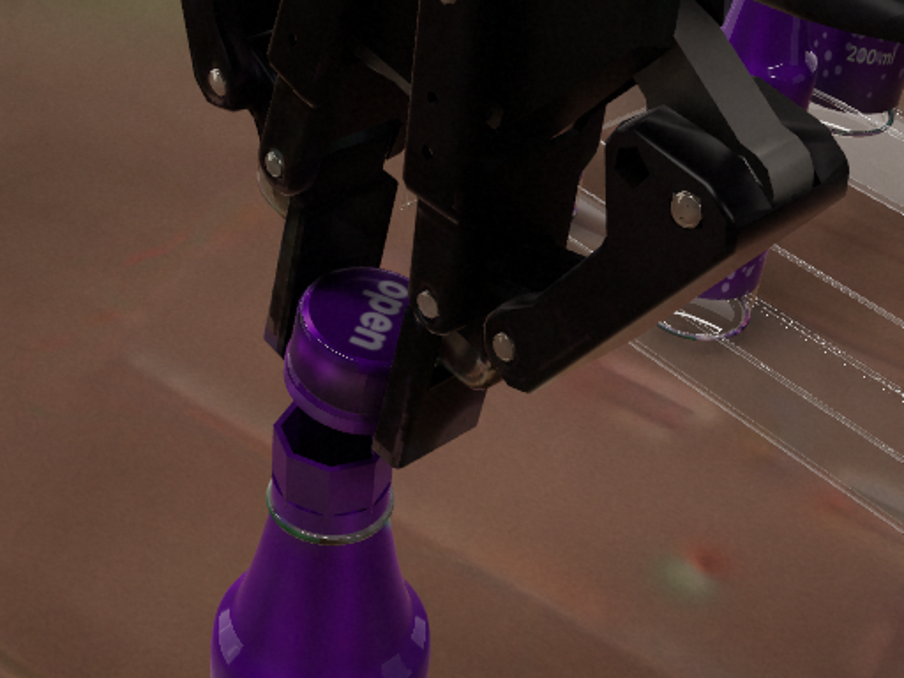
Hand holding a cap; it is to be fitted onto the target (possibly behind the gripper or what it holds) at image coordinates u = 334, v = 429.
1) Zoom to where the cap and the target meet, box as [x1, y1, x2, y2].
[200, 240, 480, 520]
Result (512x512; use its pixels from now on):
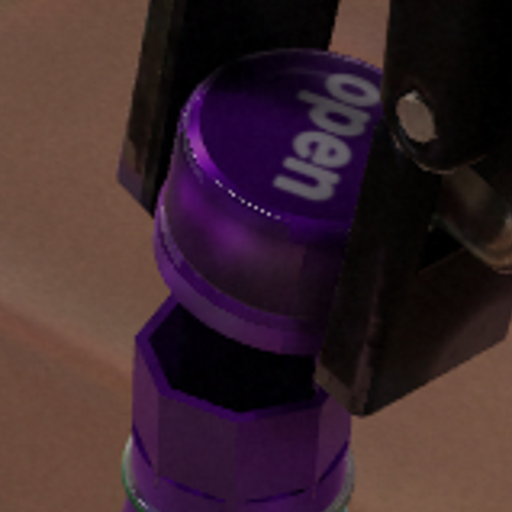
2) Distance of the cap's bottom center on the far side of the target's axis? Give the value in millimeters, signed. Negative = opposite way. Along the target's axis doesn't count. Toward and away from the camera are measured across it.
0.5
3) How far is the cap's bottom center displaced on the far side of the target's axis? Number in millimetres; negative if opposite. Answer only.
0.5
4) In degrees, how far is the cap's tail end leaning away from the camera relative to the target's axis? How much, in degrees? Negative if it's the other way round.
-6
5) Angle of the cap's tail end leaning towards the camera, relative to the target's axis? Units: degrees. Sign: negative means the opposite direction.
6
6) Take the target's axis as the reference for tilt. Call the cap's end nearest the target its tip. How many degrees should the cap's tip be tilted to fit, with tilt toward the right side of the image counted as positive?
6°
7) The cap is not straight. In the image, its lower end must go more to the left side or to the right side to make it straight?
right
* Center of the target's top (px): (245, 346)
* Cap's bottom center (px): (290, 251)
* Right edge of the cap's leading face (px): (426, 271)
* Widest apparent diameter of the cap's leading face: 278 px
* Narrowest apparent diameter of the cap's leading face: 196 px
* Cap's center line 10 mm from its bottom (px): (306, 185)
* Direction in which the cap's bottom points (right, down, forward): [-0.21, 0.70, 0.68]
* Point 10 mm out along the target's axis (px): (250, 275)
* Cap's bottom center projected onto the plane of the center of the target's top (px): (283, 345)
